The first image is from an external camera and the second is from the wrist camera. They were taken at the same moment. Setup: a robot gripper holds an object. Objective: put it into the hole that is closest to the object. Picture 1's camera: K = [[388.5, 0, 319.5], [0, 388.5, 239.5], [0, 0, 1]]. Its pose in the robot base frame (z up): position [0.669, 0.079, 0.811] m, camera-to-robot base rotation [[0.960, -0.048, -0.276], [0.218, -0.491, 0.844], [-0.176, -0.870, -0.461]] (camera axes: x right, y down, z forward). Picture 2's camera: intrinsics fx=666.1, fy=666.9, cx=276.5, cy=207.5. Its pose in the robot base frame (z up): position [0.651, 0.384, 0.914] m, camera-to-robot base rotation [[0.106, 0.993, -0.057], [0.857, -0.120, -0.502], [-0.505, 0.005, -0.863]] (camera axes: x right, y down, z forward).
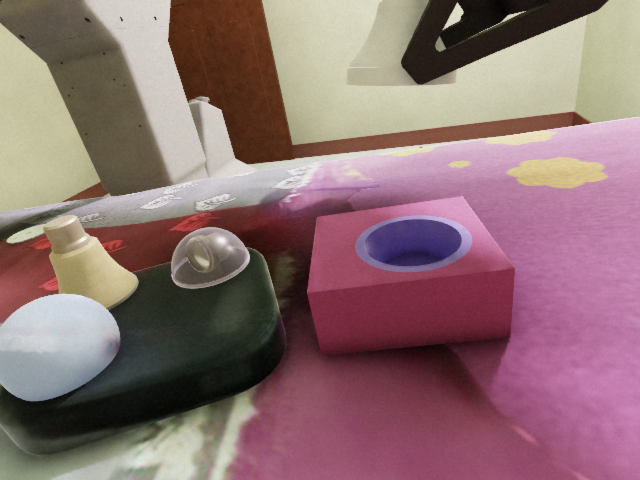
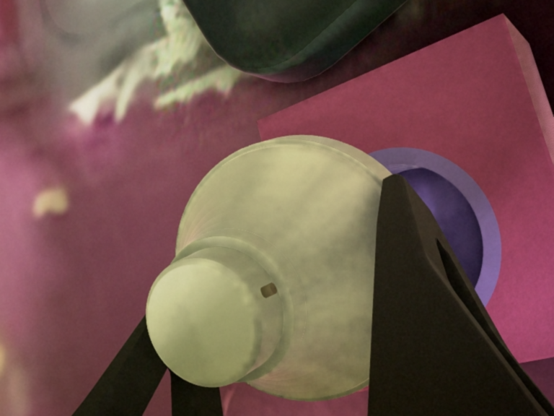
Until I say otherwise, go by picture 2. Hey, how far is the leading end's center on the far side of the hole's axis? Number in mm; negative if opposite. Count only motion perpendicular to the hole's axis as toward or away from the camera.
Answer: -11.5
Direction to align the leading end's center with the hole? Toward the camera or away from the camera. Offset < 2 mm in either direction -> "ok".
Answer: Away
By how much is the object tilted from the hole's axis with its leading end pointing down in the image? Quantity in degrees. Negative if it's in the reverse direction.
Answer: -8
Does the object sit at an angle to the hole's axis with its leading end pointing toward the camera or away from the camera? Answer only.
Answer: Away
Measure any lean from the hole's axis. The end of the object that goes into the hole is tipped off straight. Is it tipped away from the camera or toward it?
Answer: away
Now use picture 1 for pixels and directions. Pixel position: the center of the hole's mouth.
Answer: [411, 240]
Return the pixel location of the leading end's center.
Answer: [399, 83]
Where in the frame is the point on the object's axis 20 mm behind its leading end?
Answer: [402, 42]
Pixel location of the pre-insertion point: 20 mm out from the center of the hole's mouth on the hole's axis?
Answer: [409, 212]
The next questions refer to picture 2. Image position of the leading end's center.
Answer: [303, 264]
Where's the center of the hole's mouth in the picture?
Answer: [397, 248]
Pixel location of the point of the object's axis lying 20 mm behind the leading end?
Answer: [267, 285]
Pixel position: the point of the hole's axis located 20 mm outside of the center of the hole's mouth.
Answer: [376, 251]
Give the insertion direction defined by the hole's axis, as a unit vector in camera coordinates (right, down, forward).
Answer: [0.50, 0.00, 0.86]
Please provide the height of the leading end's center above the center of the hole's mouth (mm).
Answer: 93.0
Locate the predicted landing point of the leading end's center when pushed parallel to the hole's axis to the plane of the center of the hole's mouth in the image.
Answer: [428, 244]
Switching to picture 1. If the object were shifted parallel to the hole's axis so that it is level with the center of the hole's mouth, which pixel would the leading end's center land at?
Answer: [411, 231]
